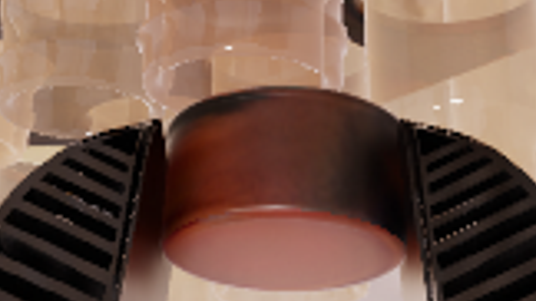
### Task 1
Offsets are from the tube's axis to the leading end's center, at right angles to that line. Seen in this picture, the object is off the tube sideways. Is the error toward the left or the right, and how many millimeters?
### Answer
Toward the right, 6.0 mm
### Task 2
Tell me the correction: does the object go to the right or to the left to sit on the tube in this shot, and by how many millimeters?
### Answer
To the left, 6.0 millimeters
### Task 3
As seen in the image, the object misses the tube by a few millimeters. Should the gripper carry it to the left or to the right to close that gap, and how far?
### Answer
To the left, 6.0 mm
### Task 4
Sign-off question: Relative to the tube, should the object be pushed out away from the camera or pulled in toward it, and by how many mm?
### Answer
In toward the camera, 1.8 mm
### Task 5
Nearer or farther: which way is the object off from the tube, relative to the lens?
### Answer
Farther
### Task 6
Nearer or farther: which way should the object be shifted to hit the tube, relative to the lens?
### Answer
Nearer
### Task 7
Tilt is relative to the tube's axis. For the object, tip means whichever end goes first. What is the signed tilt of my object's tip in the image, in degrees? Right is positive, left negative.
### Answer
1.7°
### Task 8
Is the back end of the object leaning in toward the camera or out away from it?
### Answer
toward
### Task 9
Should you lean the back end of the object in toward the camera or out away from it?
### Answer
away
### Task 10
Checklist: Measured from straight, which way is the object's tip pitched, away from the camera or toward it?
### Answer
The tip is pitched 4.9° away from the camera.
